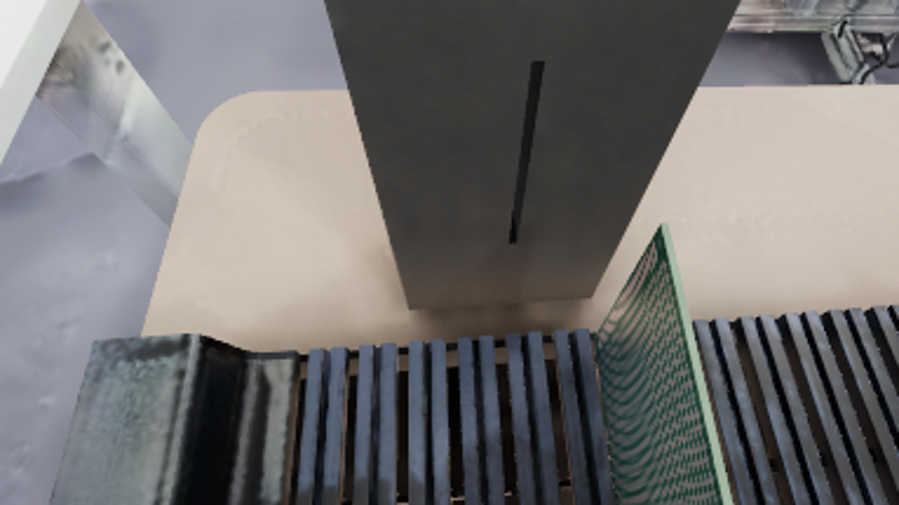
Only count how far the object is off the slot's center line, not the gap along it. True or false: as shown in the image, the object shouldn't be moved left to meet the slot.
False
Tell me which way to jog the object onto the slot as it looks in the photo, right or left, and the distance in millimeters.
Left, 20.4 millimeters
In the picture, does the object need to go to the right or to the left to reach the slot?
It needs to go to the left.
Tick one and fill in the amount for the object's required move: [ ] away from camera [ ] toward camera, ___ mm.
Toward camera, 27.7 mm
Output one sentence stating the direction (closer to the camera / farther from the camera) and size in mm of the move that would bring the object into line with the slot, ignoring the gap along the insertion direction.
Move it 27.7 mm closer to the camera.
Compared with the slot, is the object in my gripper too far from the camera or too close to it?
It's too far from the camera.
